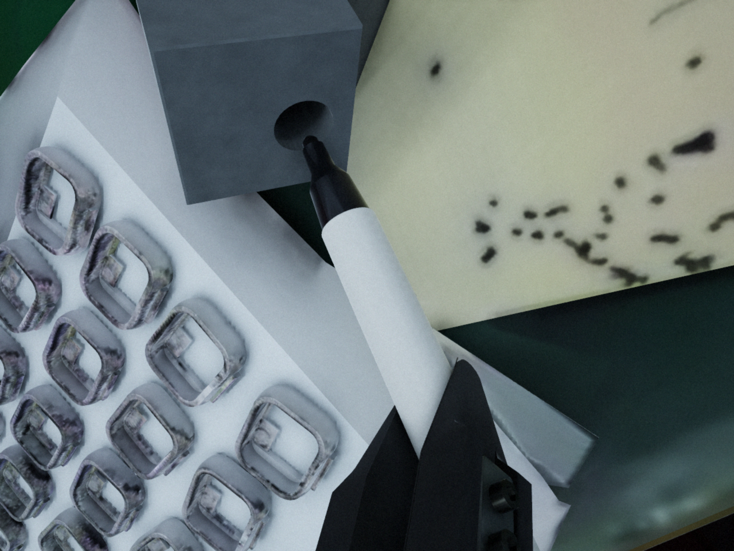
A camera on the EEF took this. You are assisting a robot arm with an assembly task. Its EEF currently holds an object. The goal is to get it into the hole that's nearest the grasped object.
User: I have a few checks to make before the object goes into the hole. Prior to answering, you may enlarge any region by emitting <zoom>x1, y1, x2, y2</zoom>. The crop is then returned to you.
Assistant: <zoom>160, 40, 450, 330</zoom>
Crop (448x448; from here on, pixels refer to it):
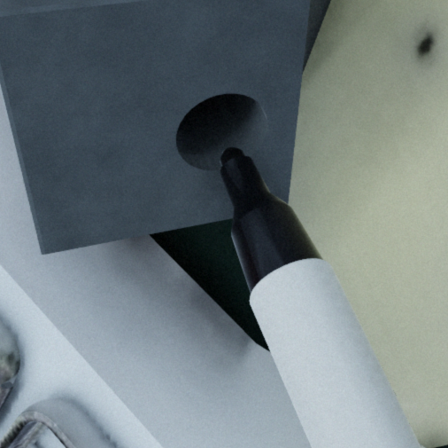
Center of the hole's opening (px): [222, 133]
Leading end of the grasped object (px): [228, 149]
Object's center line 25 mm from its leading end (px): [275, 251]
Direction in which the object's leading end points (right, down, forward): [-0.39, -0.86, 0.33]
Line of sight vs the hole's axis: 43°
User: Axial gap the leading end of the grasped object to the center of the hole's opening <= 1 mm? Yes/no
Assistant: Yes
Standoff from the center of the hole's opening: 1 mm
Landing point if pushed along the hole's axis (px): [227, 146]
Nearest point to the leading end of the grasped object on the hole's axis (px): [224, 136]
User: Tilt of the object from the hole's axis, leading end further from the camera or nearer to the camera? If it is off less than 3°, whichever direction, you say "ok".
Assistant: Nearer
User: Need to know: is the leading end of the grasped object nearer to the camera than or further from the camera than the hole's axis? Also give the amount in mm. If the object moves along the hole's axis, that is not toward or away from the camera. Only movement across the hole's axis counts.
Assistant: 4 mm further
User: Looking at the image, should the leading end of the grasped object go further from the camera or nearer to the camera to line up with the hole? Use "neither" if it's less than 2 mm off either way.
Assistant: Nearer
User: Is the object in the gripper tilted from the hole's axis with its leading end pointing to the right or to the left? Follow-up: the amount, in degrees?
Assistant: 0°
